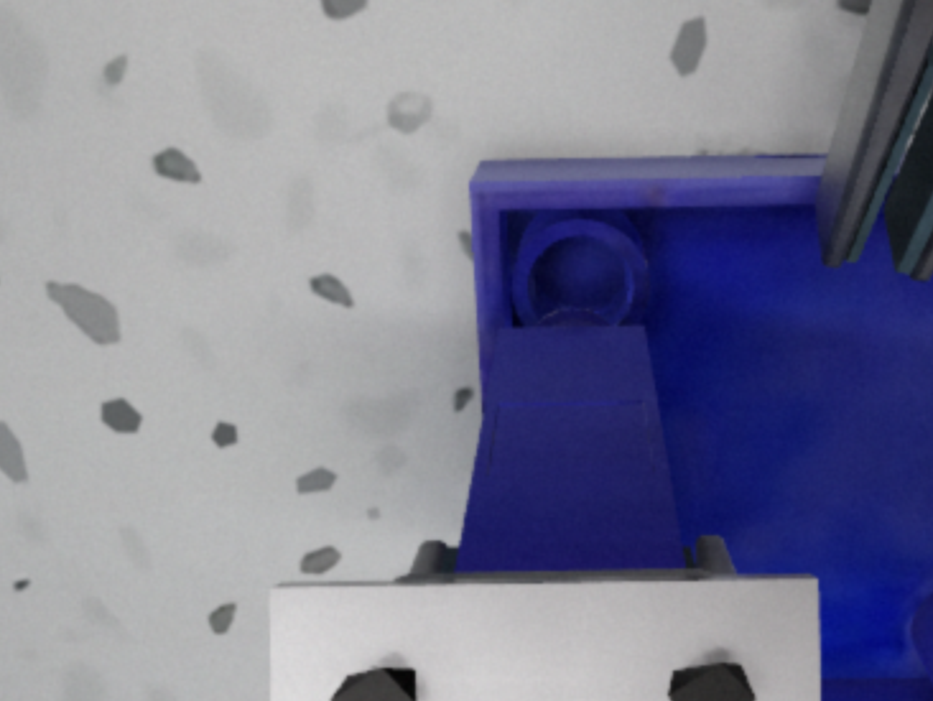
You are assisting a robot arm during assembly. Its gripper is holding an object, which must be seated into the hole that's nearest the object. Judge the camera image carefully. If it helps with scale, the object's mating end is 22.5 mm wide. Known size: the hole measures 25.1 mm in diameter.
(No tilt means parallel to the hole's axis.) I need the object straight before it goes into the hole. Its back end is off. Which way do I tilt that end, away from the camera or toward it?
Toward the camera.
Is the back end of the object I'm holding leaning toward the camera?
No.
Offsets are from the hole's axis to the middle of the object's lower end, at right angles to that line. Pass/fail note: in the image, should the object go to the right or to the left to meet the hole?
To the right
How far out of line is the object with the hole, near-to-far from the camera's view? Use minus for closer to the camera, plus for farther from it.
+12.0 mm
